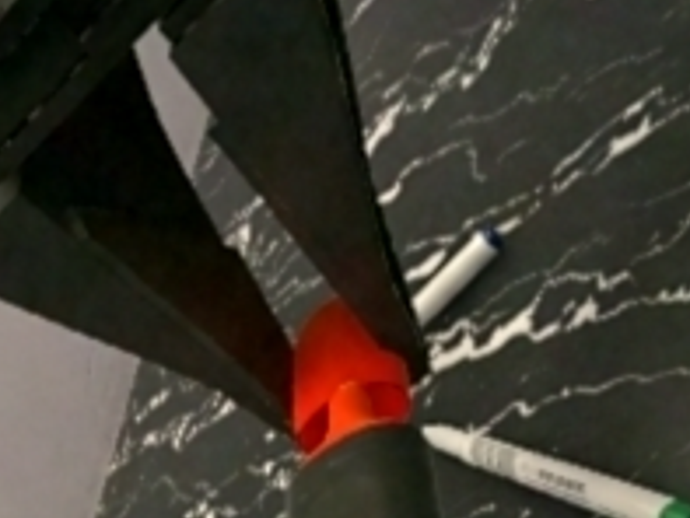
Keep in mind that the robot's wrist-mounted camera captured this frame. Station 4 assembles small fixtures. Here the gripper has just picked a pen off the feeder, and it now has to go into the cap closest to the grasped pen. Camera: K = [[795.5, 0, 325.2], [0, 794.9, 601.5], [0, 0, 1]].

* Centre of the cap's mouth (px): [352, 423]
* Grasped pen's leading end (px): [347, 384]
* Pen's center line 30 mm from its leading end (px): [357, 485]
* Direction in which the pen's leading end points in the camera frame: [-0.04, -0.75, 0.66]
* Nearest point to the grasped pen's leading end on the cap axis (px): [352, 427]
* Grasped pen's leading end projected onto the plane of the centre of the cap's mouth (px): [347, 380]
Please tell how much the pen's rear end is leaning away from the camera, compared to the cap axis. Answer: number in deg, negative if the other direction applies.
-7
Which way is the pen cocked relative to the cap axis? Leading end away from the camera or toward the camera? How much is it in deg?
Away, 7°
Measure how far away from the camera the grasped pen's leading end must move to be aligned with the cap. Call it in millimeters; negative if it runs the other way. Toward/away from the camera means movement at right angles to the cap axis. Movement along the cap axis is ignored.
11.6
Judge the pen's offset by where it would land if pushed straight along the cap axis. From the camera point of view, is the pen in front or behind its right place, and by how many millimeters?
In front, 11.6 mm
